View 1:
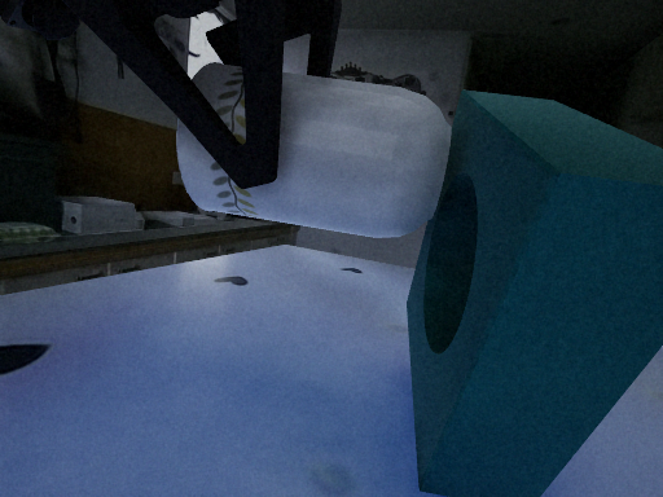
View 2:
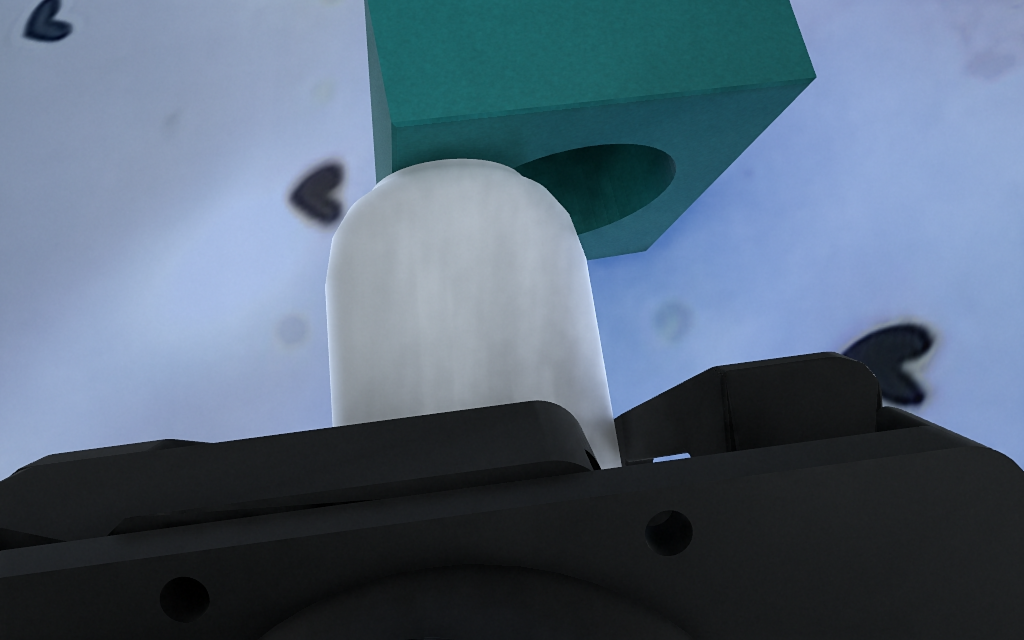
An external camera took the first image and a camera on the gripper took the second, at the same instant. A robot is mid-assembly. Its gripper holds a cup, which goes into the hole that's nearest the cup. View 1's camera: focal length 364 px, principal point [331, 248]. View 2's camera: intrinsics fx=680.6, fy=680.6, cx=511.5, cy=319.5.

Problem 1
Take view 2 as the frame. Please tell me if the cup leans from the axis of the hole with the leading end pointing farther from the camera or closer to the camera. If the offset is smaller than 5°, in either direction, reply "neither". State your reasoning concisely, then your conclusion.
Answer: Leading end at [448, 195]
30 mm back along its center line: [462, 313]
If it were straight, that would be at [473, 311]
The difference has a component of 0.4 px closer to the camera
At about 1.13 px/mm, that's 0.4 / 1.13 = 0.4 mm
Its rear end leans asin(0.4 / 30) = 1° that way, so its leading end points farther from the camera
So: neither

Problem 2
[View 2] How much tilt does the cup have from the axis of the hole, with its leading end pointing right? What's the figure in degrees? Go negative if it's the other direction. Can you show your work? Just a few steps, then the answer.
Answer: Leading end at [448, 195]
30 mm back along its center line: [462, 313]
If it were straight, that would be at [473, 311]
The difference has a component of 11.0 px left
At about 4.24 px/mm, that's 11.0 / 4.24 = 2.6 mm
Its rear end leans asin(2.6 / 30) = 5° that way, so its leading end points right
So: 5

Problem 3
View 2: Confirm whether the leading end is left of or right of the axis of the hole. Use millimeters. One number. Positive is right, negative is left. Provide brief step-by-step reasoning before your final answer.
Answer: Leading end at [448, 195], hole at [564, 201]
Gap along the axis ≈ 2.6 mm
Pushed straight in, it lands at [446, 185]
Its miss has a component of 111.0 px left
Scale that way ≈ 3.77 px/mm
Offset = 111.0 / 3.77 = 29.4 mm
So: -29.4

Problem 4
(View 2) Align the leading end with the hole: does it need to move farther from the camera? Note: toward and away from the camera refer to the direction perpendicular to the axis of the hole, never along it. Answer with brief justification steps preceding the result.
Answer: View 2: leading end at [448, 195], hole at [564, 201]
View 1: leading end at [439, 173], hole at [444, 262]
Let g be the gap along the axis, d the offset away from view 2's camera, and s the offset to the right in view 2
s ≈ -29.4 mm
In view 2 it looks -8.7 mm out along the axis: 0.93 g + 0.36 d + 0.03 s = -8.7
In view 1 it looks -35.8 mm across the axis (down is positive): 0.96 d + 0.29 s = -35.8
Solving: g = 2.6 mm, d = -28.4 mm
So: Yes
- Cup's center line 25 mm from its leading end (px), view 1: [379, 164]
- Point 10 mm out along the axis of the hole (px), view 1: [416, 258]
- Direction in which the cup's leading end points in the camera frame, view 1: [0.97, 0.18, -0.14]
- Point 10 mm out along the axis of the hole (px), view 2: [573, 234]
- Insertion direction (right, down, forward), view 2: [-0.21, -0.95, 0.22]
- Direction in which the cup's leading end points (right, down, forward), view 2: [-0.13, -0.97, 0.23]
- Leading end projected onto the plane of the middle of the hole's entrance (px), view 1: [445, 174]

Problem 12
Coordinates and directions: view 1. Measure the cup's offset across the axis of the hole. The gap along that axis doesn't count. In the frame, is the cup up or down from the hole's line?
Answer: It's up from the line in the frame.

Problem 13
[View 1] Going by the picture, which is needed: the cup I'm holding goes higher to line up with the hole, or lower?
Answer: lower
